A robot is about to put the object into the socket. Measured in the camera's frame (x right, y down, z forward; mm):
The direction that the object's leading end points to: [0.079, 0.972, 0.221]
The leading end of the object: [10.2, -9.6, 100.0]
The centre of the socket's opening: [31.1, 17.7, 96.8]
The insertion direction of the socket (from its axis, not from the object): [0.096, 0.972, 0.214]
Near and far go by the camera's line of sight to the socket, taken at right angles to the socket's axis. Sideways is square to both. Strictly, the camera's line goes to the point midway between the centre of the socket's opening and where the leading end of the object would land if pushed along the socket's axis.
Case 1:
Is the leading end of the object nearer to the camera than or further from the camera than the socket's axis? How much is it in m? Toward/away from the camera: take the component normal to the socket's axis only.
further, 0.0055 m
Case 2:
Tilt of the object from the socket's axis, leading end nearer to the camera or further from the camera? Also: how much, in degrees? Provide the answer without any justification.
0 degrees
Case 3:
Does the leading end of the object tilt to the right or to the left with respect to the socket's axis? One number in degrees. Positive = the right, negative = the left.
-1
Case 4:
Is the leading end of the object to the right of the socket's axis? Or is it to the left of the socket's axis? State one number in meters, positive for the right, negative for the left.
-0.0197
